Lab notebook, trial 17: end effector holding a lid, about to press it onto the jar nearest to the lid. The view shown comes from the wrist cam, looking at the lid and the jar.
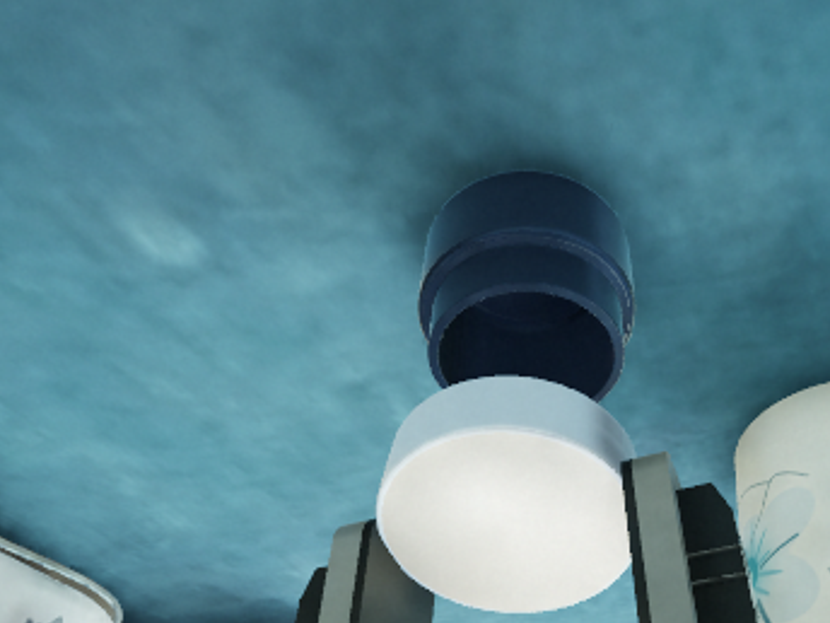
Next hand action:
Tilt the lid's tail end 3 degrees right and 10 degrees farther from the camera, pivoting on its leading end. Shift the lid 1.7 mm right. Then slide it straight on.
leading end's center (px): (514, 476)
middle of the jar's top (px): (526, 360)
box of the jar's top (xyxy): [428, 282, 625, 425]
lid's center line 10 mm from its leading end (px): (509, 521)
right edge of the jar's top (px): (625, 363)
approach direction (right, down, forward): [-0.01, -0.78, 0.63]
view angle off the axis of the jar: 45 degrees
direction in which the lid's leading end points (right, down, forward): [0.04, -0.65, 0.76]
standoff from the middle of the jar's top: 26.6 mm
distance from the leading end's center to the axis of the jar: 1.7 mm
